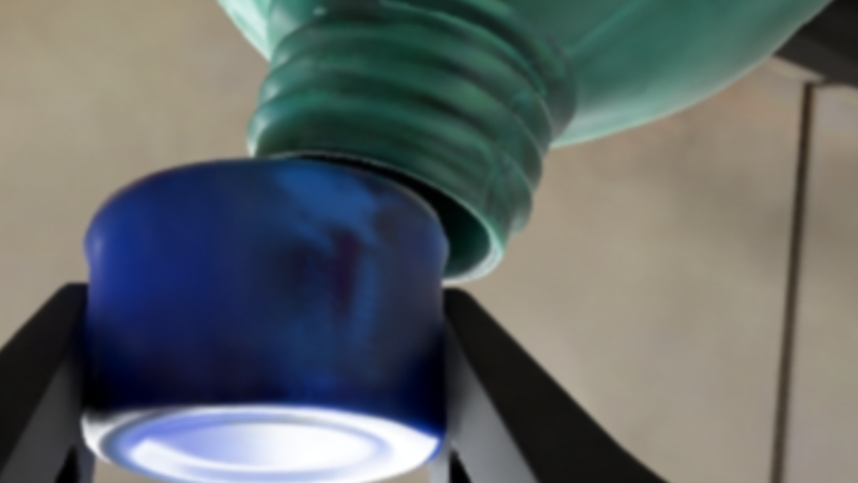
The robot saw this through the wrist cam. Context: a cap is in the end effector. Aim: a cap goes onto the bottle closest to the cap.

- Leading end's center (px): (266, 237)
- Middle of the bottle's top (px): (371, 221)
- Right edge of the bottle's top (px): (500, 266)
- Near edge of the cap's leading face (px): (283, 155)
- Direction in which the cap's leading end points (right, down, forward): [0.02, -0.83, 0.56]
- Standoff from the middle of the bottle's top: 0.007 m
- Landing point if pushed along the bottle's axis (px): (287, 177)
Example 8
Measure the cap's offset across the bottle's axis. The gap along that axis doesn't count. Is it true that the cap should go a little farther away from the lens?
Yes
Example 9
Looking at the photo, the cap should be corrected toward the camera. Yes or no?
No
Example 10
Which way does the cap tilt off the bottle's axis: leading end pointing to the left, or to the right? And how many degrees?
Left, 17.6°
